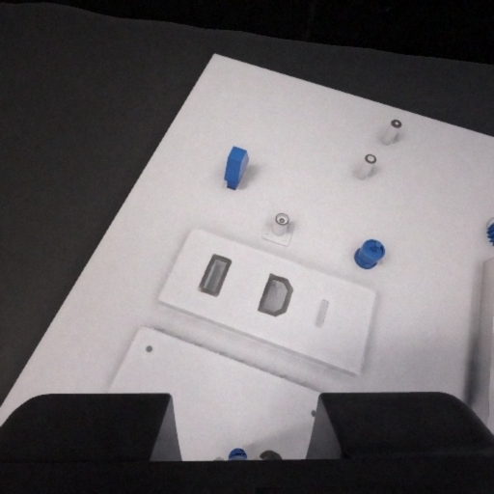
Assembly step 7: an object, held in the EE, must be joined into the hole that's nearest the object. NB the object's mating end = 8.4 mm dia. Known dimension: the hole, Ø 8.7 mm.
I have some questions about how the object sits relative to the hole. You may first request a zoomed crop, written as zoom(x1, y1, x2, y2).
zoom(180, 364, 310, 494)
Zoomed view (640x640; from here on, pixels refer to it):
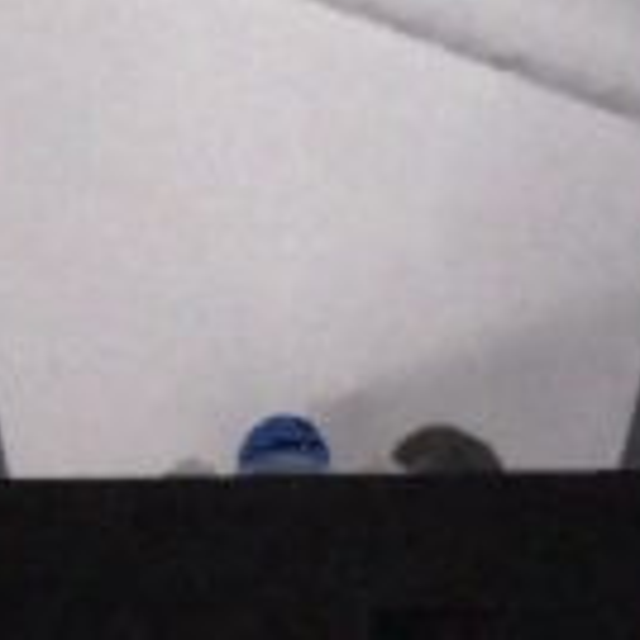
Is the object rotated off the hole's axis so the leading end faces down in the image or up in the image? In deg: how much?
Hard to tell from this view: probably between 33° up and 6° down. A closer look or another angle would help.
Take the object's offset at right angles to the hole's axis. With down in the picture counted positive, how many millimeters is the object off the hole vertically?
-4 mm
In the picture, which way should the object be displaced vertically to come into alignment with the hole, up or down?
Down
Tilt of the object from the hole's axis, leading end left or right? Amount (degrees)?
Unclear from this view: probably between 26° left and 20° right. I'd look again from closer, or from another side.
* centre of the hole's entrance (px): [445, 502]
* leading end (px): [283, 463]
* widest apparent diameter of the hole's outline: 107 px
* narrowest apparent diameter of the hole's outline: 92 px
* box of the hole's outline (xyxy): [399, 448, 491, 556]
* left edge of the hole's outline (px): [399, 502]
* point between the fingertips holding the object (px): [275, 509]
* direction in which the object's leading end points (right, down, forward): [-0.03, 0.25, 0.97]
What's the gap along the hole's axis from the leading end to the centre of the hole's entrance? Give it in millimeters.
Unclear when looking along the axis: about 8 to 29 mm. A side view would help.
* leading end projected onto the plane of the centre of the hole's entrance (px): [279, 451]
